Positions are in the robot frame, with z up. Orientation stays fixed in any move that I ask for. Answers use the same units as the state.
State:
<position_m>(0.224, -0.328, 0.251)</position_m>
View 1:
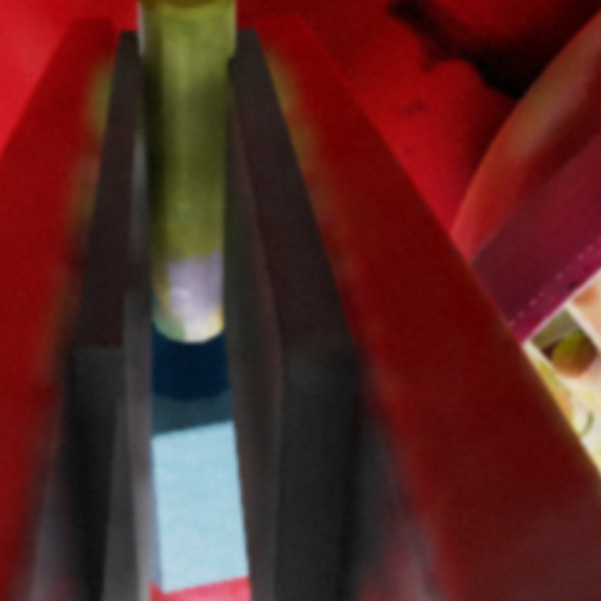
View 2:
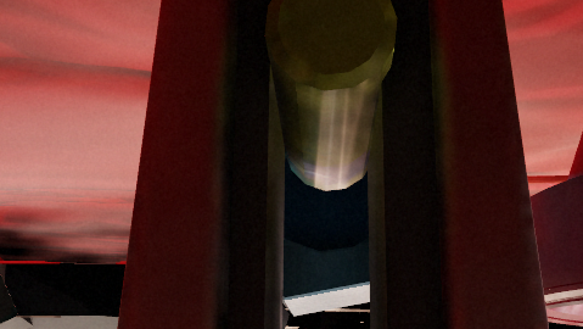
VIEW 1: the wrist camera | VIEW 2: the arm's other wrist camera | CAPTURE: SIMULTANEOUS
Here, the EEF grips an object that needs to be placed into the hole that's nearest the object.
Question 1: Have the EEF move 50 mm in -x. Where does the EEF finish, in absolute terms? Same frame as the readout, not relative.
(0.174, -0.328, 0.251)
